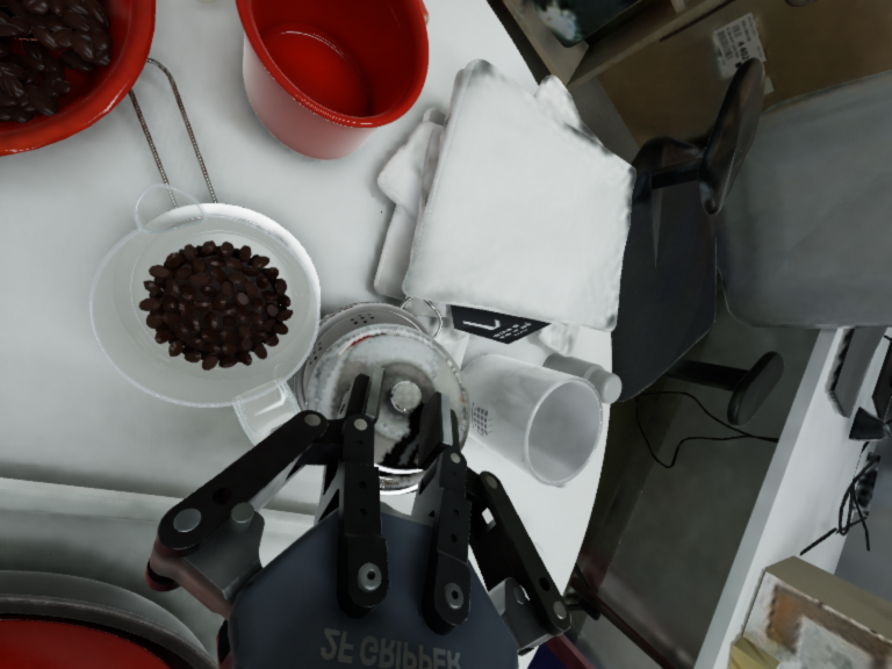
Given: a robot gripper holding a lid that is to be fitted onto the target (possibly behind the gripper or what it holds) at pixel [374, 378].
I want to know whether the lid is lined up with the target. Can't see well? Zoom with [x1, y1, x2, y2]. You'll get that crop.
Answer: [170, 190, 530, 550]
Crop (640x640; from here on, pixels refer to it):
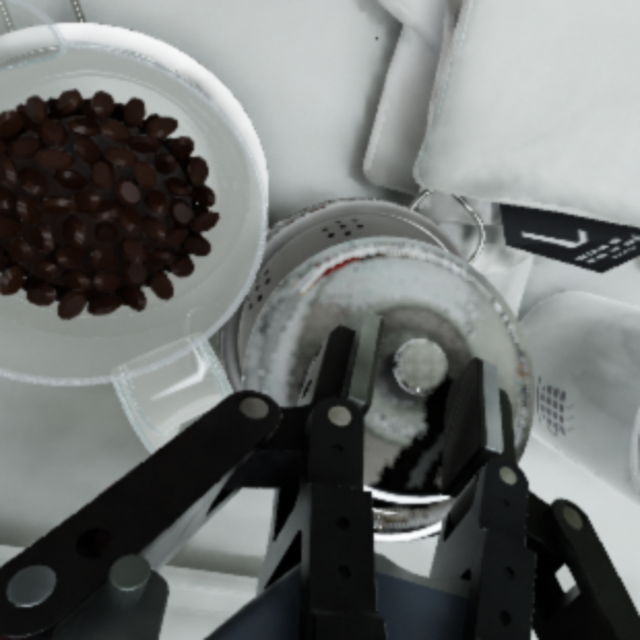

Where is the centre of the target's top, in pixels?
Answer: (364, 333)

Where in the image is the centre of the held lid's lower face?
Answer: (403, 377)

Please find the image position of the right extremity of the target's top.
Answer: (481, 317)

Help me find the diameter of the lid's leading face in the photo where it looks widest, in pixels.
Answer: 306 px

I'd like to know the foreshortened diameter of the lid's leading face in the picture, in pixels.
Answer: 289 px

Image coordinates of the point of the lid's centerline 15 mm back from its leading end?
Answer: (419, 367)

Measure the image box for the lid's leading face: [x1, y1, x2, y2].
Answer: [242, 238, 533, 542]

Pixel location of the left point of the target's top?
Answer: (220, 353)

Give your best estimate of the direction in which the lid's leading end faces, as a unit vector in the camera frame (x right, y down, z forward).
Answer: [-0.44, 0.35, 0.82]

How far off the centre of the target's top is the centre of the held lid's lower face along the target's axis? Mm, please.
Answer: 40.7 mm

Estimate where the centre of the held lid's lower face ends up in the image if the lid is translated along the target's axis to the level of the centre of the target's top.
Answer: (361, 345)

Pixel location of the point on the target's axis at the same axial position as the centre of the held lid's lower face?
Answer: (406, 362)

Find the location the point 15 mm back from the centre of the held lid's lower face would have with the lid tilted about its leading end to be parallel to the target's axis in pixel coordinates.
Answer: (422, 391)

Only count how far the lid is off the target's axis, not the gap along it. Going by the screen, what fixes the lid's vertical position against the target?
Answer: Bring it higher

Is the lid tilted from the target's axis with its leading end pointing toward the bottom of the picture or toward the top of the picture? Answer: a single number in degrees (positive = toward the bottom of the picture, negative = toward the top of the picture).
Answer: 27.9

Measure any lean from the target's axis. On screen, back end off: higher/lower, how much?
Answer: Higher, 27.9°

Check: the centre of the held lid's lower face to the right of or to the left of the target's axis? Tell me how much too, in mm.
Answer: Left, 1.4 mm

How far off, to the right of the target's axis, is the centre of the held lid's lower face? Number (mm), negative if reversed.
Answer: -1.4
